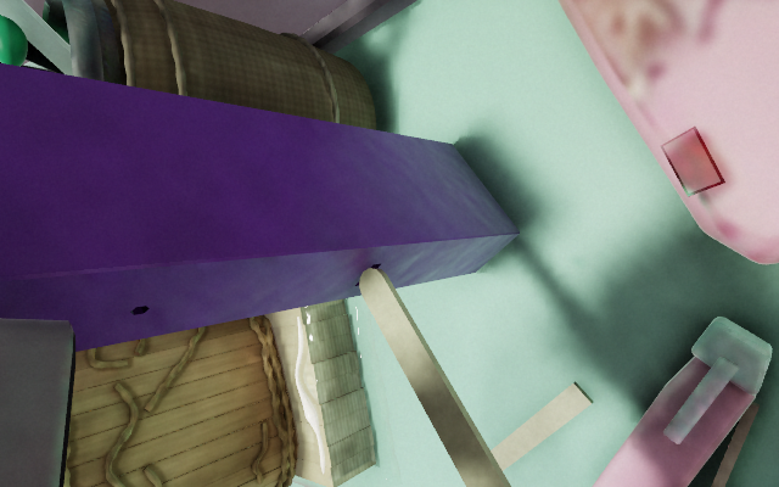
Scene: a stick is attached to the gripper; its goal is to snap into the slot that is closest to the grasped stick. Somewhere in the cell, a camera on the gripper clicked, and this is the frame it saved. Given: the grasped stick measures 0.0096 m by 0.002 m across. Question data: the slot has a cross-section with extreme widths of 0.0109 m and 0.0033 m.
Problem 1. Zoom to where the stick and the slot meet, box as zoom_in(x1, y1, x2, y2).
zoom_in(240, 200, 440, 400)
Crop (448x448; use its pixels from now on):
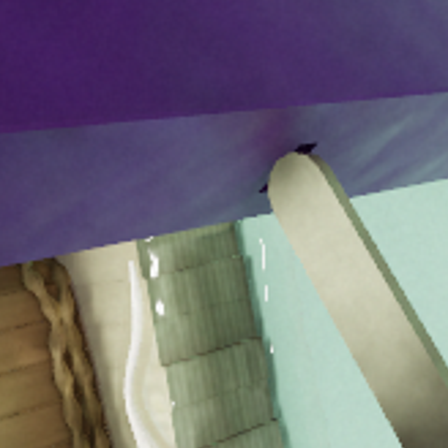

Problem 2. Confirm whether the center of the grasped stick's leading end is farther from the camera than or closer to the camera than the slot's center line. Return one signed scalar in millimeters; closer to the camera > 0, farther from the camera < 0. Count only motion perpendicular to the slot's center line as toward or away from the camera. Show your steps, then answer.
Leading end at (283, 159), slot at (287, 168)
Gap along the axis ≈ 0.6 mm
Pushed straight in, it lands at (281, 154)
Its miss has a component of 14.7 px closer to the camera
Scale that way ≈ 2.93 px/mm
Offset = 14.7 / 2.93 = 5.0 mm
Answer: 5.0

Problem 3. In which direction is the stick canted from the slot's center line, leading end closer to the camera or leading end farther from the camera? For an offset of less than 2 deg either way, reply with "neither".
neither

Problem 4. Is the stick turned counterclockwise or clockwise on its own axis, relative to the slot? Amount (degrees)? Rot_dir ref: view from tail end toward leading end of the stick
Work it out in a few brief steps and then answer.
Across its leading end, its midline runs from (269, 174) to (298, 143)
Matched to the slot, that would run from (270, 174) to (296, 143)
So it's rolled about 5° clockwise
Answer: Clockwise, 5 deg
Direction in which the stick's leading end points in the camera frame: [-0.48, -0.78, 0.40]
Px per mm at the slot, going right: 7.8
